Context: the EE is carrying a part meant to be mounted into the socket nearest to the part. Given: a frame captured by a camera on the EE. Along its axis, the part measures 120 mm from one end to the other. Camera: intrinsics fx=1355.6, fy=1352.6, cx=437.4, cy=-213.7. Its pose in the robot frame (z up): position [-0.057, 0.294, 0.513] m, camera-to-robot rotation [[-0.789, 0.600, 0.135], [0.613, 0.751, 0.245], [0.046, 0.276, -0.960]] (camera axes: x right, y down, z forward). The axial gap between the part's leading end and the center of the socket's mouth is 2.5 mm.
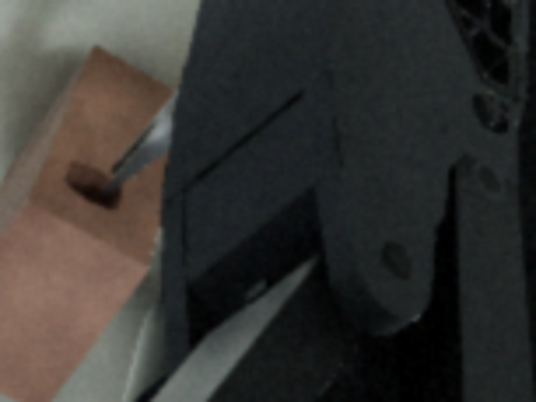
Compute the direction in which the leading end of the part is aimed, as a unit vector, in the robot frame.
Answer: [0.95, 0.17, -0.28]
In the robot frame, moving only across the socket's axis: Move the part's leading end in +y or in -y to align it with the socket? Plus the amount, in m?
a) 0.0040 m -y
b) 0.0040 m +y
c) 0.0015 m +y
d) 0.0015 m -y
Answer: d
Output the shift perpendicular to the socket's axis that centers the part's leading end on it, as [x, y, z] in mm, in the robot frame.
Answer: [0.5, -1.5, -0.7]
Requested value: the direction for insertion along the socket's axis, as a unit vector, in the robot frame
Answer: [0.96, 0.29, 0.00]
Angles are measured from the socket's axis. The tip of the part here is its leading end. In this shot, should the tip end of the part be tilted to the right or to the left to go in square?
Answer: It should be tilted to the right.
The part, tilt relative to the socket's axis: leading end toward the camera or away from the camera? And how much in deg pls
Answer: away, 15 degrees
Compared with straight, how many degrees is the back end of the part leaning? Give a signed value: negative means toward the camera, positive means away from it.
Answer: -15°
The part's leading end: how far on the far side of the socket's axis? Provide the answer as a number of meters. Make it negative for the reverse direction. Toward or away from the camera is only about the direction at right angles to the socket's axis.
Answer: -0.0004
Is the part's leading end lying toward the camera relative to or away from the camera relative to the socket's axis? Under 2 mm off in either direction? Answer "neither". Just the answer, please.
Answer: neither
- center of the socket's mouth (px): [94, 185]
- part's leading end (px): [107, 181]
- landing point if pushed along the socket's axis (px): [100, 191]
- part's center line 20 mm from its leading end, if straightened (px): [166, 99]
